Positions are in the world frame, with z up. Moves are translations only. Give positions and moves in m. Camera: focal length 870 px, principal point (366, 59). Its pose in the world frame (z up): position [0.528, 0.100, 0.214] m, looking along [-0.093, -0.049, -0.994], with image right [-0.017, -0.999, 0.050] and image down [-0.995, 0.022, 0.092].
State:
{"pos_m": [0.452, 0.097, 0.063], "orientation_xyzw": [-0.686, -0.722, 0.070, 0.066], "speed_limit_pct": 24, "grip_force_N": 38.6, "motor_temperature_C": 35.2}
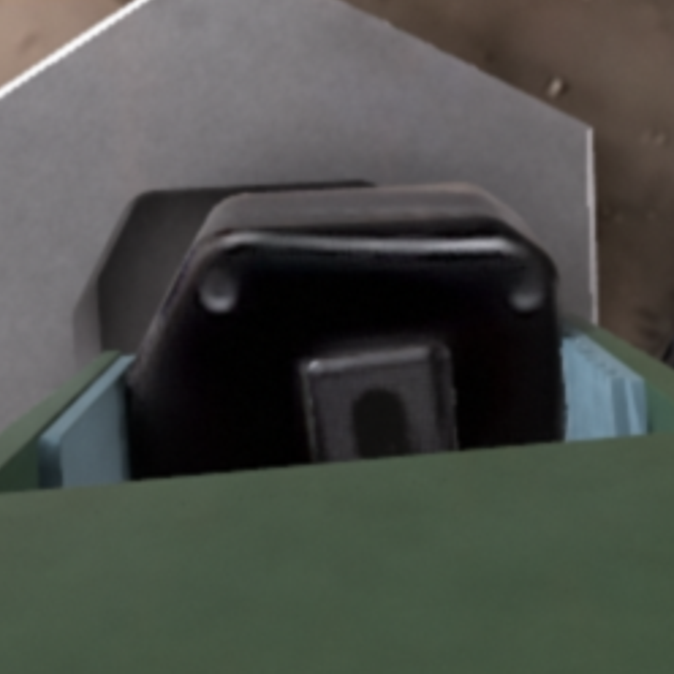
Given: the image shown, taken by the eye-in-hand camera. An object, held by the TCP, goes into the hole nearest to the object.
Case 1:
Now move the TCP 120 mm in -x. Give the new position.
[0.332, 0.097, 0.063]
